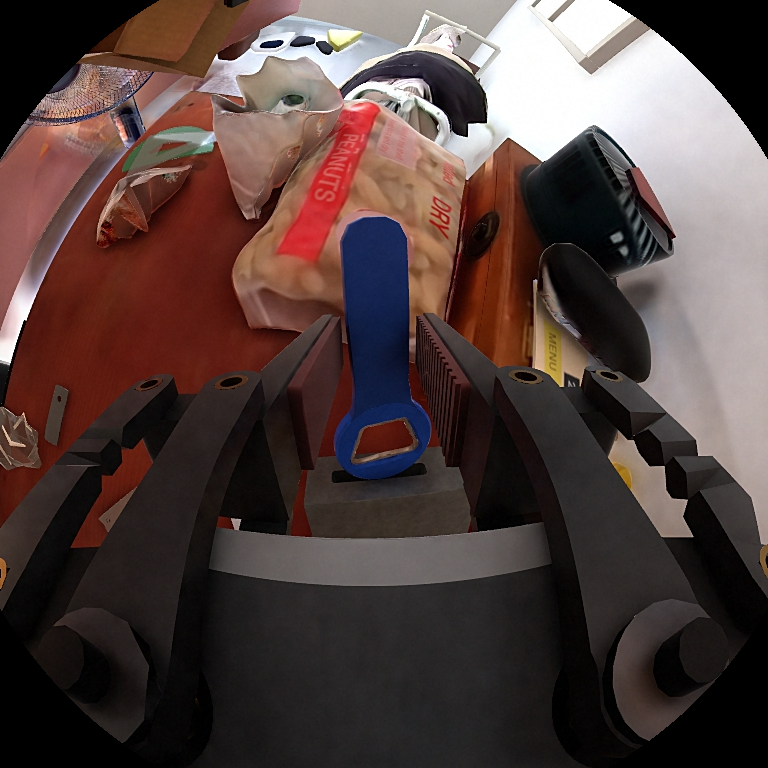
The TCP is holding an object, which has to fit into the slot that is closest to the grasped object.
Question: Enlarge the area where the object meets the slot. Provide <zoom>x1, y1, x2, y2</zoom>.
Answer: <zoom>200, 170, 580, 550</zoom>
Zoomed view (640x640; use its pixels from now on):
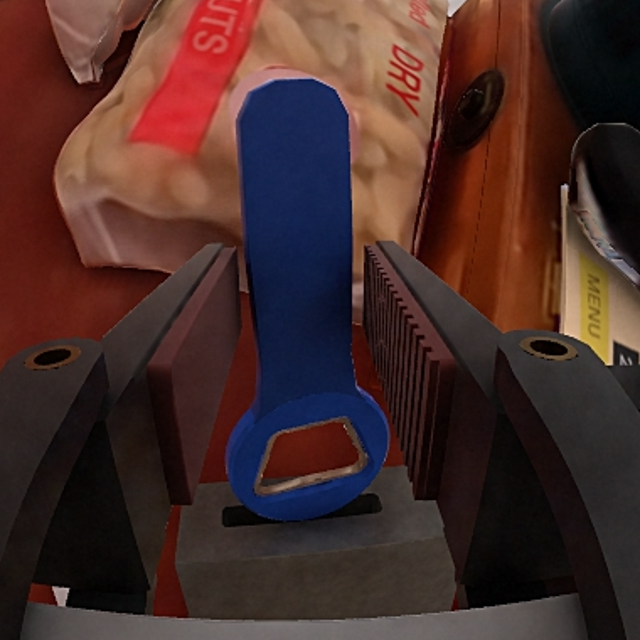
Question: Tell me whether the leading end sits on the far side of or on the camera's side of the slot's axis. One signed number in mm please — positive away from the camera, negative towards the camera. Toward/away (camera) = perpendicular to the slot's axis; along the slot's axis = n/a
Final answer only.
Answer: -2.0
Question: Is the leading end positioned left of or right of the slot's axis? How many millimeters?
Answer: Right, 3.5 mm
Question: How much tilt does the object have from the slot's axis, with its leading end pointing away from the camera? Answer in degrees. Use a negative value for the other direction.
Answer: 5.8
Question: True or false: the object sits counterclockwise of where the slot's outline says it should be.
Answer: True.
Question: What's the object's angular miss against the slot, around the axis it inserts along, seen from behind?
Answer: 11.0 degrees counterclockwise
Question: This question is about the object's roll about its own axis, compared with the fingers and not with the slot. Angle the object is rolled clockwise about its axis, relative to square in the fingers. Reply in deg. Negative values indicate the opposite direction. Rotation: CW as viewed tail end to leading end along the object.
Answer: -17.0
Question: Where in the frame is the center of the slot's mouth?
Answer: x=301, y=510
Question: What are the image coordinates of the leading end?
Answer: x=312, y=512
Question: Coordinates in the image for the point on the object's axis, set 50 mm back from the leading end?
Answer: x=305, y=381
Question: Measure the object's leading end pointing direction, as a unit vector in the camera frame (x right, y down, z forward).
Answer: [0.04, 0.86, 0.50]
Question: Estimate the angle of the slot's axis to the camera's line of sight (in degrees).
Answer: 49.0°
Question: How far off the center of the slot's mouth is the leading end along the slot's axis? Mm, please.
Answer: 0.8 mm
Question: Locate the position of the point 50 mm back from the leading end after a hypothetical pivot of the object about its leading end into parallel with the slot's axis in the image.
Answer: x=308, y=371
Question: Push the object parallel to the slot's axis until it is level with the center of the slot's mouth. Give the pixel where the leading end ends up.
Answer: x=312, y=514
